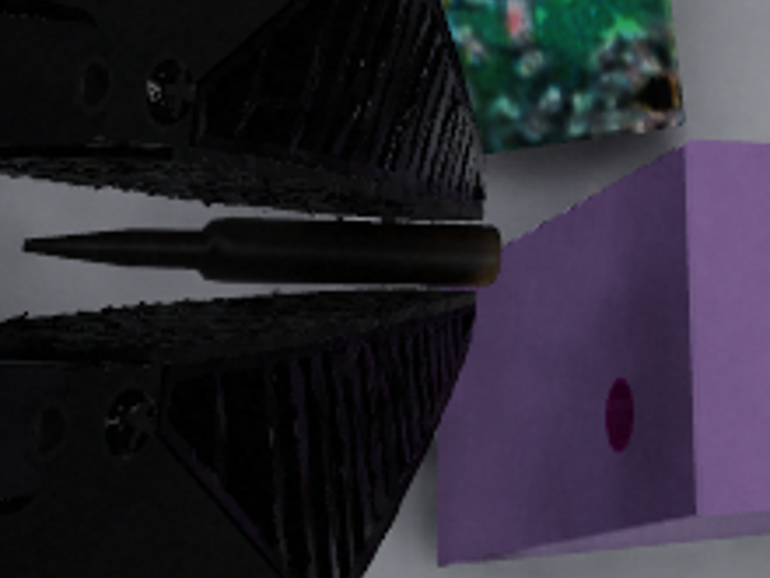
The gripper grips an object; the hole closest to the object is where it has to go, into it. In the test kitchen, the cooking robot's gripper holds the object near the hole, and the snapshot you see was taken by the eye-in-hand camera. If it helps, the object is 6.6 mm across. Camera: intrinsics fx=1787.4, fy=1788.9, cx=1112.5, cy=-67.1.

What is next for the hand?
Shift the object 17.9 mm down in the image and 3.4 mm away from the camera. Then slide it straight in.

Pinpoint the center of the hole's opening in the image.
(619, 415)

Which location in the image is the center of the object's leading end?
(492, 255)

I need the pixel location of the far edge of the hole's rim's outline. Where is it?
(607, 414)

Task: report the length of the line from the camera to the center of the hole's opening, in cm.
22.1 cm

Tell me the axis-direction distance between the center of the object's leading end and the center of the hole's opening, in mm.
16.6 mm

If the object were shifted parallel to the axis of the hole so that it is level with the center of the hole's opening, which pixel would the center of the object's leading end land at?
(636, 256)
